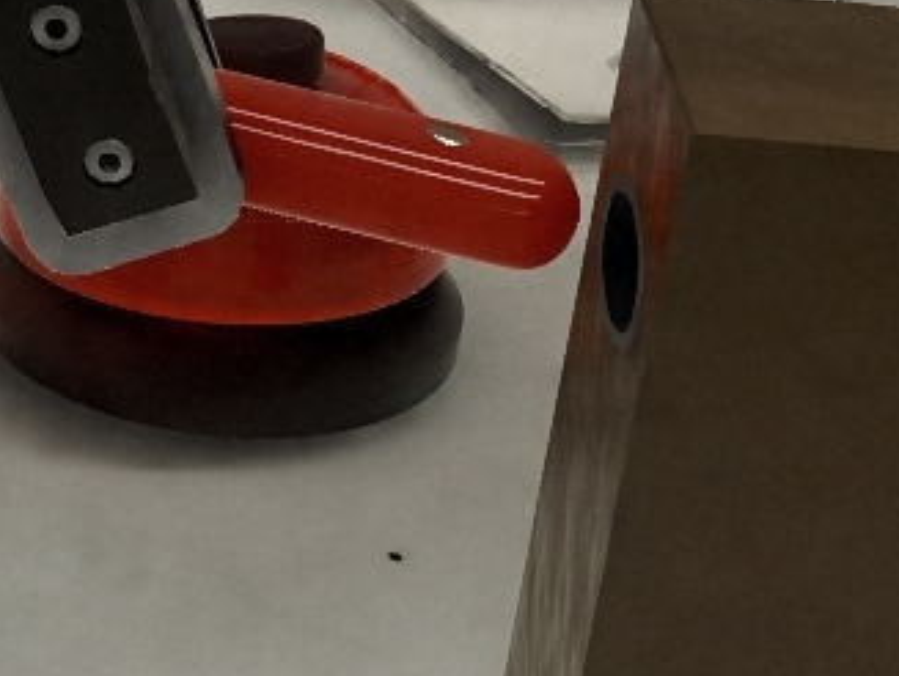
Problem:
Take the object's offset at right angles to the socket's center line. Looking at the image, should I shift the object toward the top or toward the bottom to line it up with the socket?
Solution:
Shift it toward the bottom of the image.
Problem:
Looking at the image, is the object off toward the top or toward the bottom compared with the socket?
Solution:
It's off toward the top of the image.
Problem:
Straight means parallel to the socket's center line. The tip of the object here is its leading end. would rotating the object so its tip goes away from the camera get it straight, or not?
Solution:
no
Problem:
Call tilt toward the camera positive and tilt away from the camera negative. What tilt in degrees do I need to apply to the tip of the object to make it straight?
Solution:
+4.8°
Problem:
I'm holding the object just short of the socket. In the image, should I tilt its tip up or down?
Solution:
Up
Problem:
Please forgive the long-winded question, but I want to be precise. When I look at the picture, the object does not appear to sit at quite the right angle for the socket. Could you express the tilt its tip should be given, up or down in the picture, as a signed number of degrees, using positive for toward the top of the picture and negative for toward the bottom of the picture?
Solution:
+8.3°
